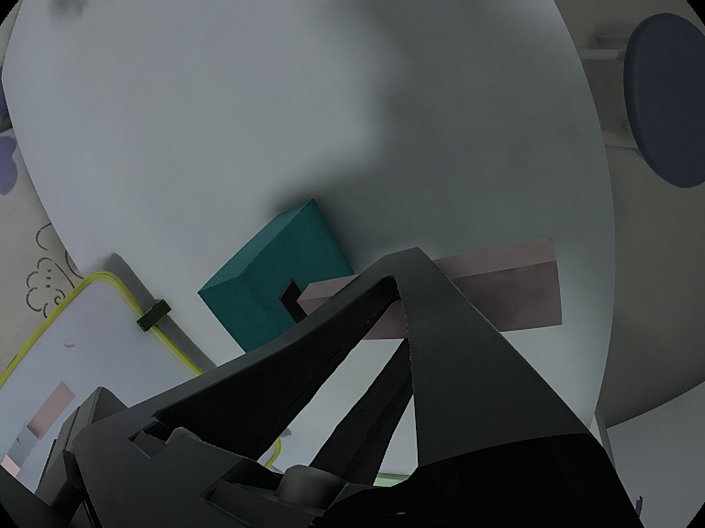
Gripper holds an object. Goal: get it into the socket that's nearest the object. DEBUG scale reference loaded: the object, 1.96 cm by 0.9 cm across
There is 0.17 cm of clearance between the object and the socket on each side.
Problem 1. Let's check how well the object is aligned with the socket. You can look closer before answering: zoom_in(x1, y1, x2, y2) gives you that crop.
zoom_in(210, 160, 530, 480)
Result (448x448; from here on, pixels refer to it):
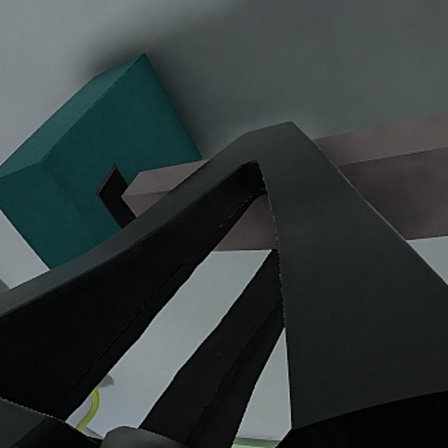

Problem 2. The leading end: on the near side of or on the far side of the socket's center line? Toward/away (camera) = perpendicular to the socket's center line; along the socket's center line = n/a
near side

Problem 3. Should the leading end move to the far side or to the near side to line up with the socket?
far side
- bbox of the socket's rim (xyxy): [98, 167, 155, 255]
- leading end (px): [151, 212]

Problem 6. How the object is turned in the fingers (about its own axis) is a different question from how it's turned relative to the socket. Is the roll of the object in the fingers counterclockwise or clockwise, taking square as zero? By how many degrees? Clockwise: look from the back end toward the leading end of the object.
1° counterclockwise
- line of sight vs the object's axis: 45°

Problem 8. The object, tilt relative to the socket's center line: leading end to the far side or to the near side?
far side

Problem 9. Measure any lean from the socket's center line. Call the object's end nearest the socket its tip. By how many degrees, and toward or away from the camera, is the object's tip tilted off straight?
13 degrees, away from the camera.
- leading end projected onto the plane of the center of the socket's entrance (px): [114, 221]
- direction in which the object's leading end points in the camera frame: [-0.78, 0.17, 0.61]

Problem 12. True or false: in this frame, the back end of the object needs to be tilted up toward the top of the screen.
True

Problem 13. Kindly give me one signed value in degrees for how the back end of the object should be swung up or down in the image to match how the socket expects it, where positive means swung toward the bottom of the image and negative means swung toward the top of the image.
-6°
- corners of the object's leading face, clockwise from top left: [139, 171], [179, 226], [164, 251], [120, 196]
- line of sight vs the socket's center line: 54°
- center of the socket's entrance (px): [129, 212]
